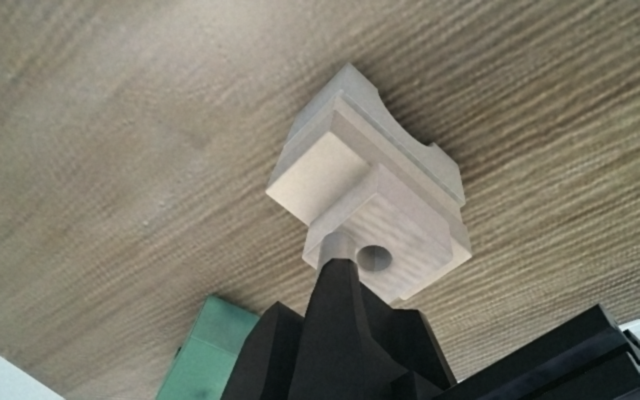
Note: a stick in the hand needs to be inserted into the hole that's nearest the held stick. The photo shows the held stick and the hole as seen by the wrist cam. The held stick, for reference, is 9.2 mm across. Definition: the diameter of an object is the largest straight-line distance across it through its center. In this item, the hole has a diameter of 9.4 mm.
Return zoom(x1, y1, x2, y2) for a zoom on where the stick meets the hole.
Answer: zoom(220, 130, 410, 320)
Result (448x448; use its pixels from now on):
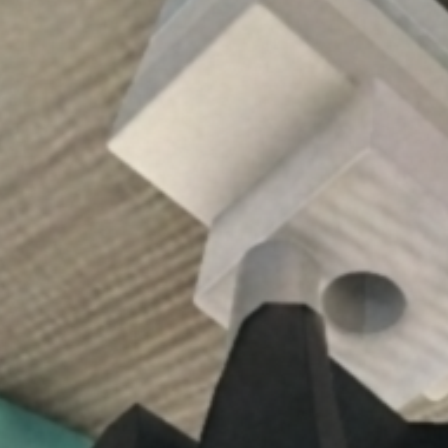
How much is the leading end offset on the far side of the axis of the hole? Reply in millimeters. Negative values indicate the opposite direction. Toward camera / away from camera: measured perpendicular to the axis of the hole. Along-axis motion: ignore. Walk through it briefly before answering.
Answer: Leading end at (278, 272), hole at (363, 307)
Gap along the axis ≈ 2.0 mm
Pushed straight in, it lands at (280, 261)
Its miss has a component of 36.7 px to the near side
Scale that way ≈ 6.84 px/mm
Offset = 36.7 / 6.84 = 5.4 mm
Answer: -5.4
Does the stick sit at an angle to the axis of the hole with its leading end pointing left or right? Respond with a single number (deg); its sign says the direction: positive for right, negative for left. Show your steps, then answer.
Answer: Leading end at (278, 272)
10 mm back along its center line: (273, 328)
If it were straight, that would be at (269, 332)
The difference has a component of 3.2 px right
At about 9.6 px/mm, that's 3.2 / 9.6 = 0.3 mm
Its rear end leans asin(0.3 / 10) = 2° that way, so its leading end points left
Answer: -2
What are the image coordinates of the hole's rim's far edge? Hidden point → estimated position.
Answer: (359, 339)
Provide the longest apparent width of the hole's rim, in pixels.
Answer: 85 px
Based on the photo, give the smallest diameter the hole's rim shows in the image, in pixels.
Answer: 64 px
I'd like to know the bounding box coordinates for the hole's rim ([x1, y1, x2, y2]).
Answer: [321, 274, 405, 339]
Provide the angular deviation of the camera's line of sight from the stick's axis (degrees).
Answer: 36°
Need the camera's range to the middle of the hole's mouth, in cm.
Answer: 13.6 cm
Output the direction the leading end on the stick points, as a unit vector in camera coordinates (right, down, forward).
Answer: [0.09, -0.51, 0.86]
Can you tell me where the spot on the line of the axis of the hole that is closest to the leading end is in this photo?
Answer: (362, 318)
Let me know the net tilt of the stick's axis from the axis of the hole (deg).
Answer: 4°
